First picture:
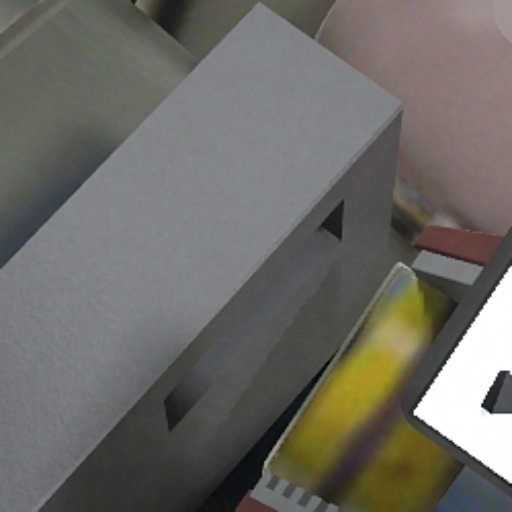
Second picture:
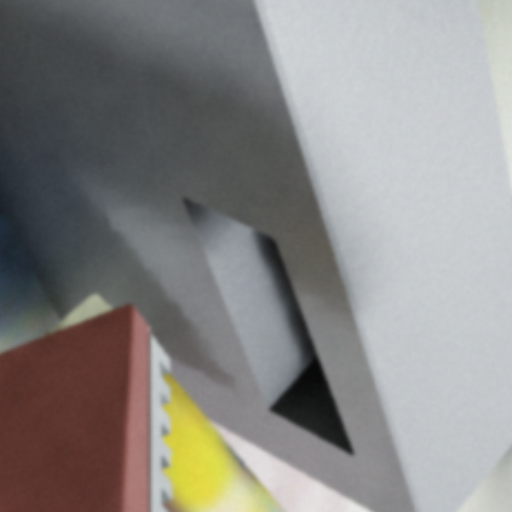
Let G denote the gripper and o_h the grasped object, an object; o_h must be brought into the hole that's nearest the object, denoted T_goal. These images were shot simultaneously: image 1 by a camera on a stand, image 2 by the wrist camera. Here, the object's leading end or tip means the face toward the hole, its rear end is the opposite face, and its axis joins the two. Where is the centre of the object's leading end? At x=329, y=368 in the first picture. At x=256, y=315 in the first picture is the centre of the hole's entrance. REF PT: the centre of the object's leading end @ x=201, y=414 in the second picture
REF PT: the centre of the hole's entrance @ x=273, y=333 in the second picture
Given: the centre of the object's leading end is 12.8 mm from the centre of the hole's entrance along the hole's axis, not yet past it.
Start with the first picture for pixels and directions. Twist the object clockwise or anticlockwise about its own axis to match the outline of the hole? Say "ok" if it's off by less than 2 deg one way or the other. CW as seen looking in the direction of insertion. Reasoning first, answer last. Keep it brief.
Across its leading end, its midline runs from x=260, y=472 to x=399, y=262
Matched to the hole, that would run from x=265, y=472 to x=391, y=268
So it's rolled about 24° anticlockwise
=> Clockwise
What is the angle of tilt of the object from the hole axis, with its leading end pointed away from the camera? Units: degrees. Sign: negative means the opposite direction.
-16
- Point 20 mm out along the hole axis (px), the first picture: x=369, y=401
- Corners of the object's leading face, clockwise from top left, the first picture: x=397, y=260, x=401, y=265, x=259, y=478, x=262, y=465
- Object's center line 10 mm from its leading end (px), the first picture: x=390, y=408
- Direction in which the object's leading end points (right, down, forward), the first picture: [-0.84, -0.55, 0.01]
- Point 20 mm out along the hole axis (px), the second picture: x=158, y=458
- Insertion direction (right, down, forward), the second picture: [0.65, -0.68, 0.33]
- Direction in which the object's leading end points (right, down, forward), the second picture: [0.75, -0.66, 0.06]
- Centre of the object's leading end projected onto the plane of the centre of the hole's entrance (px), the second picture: x=274, y=336
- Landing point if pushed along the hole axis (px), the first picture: x=258, y=313
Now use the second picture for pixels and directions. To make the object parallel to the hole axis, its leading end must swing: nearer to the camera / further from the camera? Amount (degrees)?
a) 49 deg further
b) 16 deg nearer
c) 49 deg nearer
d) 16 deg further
d
